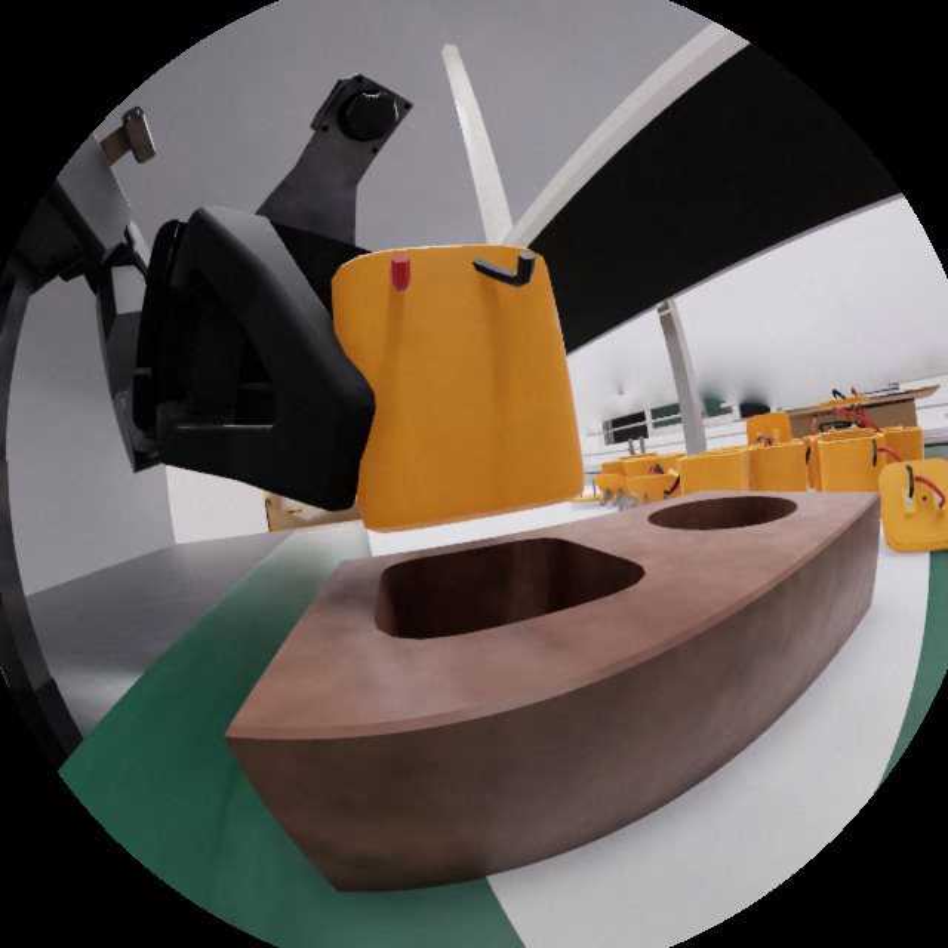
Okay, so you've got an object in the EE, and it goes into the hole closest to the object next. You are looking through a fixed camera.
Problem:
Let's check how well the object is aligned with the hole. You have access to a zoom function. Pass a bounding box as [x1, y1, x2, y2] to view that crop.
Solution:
[270, 220, 800, 750]
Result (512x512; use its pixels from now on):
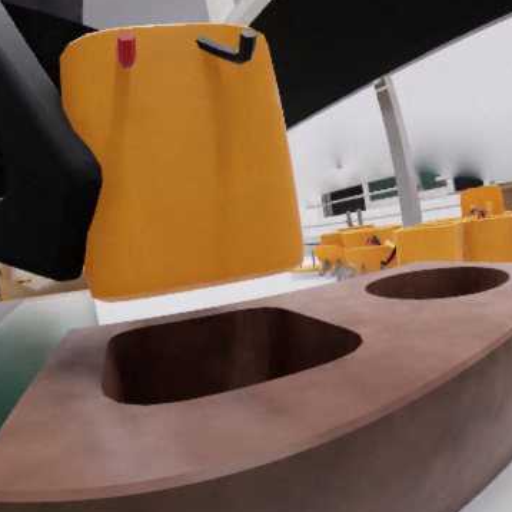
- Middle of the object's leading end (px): (191, 282)
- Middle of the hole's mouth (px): (216, 340)
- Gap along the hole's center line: 9.6 mm
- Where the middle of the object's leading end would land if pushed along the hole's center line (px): (199, 340)
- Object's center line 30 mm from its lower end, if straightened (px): (166, 101)
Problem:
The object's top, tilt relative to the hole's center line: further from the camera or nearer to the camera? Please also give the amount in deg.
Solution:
Further, 2.1°
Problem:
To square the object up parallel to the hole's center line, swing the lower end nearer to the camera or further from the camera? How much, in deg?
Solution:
Further, 2.1°
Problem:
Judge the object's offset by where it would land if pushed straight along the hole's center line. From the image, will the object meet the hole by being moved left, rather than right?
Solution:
No
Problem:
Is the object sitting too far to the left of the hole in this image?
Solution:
Yes
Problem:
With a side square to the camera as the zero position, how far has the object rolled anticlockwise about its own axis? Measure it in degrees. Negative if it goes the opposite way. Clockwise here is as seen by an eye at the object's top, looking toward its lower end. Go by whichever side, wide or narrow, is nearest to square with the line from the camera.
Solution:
+8.3
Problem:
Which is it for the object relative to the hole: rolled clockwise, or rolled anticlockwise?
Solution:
Clockwise
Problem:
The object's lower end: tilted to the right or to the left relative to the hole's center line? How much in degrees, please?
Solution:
Right, 1.3°
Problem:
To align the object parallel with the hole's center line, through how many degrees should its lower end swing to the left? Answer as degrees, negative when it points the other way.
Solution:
+1.3
